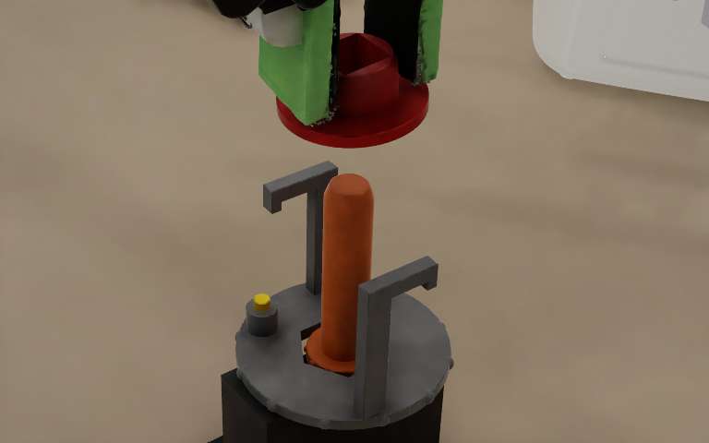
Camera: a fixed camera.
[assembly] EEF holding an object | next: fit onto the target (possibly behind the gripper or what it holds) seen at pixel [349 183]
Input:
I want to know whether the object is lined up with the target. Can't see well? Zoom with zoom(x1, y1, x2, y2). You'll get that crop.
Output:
zoom(250, 10, 460, 220)
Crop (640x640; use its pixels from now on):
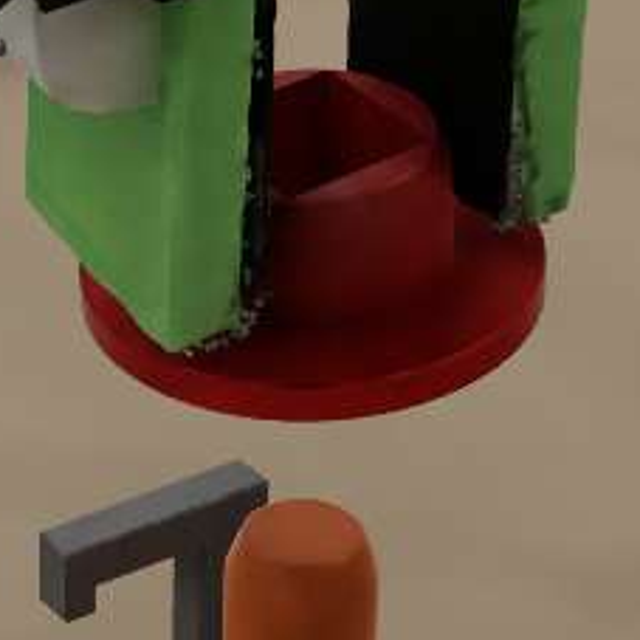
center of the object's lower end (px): (313, 292)
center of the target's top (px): (303, 530)
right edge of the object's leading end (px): (546, 289)
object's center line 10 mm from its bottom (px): (310, 193)
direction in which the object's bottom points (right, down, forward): [0.03, 0.79, 0.61]
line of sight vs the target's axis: 56°
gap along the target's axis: 25.1 mm
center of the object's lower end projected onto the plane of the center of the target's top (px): (305, 532)
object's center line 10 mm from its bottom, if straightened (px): (317, 191)
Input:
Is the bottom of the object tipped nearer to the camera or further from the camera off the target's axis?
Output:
further
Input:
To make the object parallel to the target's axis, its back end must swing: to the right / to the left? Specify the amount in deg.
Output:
right, 3°
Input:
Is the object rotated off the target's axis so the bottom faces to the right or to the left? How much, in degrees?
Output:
right, 3°
